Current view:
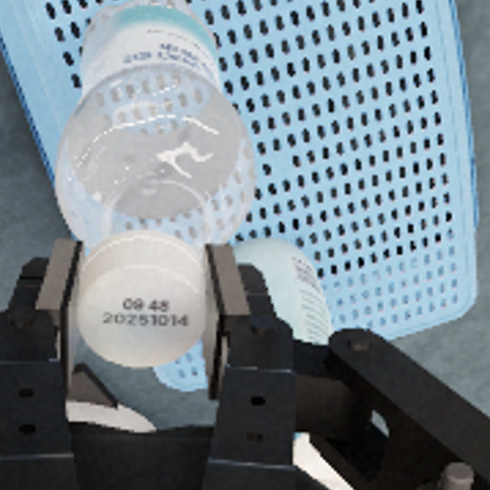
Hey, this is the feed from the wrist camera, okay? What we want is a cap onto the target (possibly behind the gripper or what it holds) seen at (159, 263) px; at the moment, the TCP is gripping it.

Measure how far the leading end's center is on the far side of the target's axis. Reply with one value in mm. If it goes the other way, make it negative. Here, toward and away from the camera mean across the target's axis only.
-0.4
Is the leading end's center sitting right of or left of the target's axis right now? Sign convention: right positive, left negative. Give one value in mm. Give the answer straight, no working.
-4.2
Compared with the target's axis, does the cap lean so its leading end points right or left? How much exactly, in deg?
0°
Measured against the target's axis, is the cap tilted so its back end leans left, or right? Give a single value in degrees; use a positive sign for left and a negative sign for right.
0
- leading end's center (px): (142, 283)
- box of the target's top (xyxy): [108, 221, 209, 302]
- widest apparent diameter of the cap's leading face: 128 px
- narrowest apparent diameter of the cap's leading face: 104 px
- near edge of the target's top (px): (158, 221)
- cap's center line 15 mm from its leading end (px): (141, 321)
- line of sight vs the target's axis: 36°
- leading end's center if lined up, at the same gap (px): (159, 284)
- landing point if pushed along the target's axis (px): (141, 262)
